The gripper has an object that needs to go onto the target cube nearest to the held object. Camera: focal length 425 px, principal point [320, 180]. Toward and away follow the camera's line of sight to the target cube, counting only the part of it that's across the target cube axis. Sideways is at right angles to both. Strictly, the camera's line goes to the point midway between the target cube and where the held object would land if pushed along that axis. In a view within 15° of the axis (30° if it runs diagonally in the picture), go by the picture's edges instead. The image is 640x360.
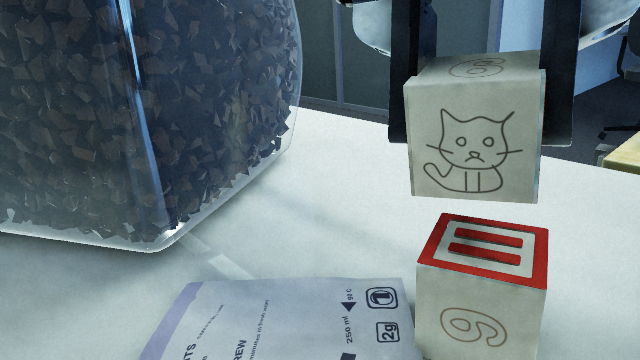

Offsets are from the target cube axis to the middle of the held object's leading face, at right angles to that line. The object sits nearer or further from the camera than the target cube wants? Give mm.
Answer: Further, 13.1 mm.

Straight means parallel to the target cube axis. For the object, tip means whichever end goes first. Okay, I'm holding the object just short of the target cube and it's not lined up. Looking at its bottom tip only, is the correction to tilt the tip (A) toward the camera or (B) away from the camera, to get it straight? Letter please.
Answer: A

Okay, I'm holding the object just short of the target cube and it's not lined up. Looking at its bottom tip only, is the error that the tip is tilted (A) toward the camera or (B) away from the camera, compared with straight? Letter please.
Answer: B

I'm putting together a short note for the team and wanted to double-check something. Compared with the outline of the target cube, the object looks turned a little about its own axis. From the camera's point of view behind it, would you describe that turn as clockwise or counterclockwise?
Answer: Counterclockwise

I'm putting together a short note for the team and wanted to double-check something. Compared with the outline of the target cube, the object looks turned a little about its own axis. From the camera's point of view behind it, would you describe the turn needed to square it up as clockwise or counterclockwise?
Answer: Clockwise

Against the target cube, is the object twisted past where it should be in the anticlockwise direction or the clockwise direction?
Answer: anticlockwise

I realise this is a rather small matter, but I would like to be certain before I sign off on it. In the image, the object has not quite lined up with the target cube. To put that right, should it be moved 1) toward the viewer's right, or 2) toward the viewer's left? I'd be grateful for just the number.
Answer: 1

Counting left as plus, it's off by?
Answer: 3.7 mm

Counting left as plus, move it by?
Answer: -3.7 mm

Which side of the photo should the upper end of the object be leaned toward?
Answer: The right.

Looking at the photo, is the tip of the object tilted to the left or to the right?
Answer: To the right.

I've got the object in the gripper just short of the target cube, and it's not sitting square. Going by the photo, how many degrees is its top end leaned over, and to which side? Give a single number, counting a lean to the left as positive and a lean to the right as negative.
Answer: 4.0°
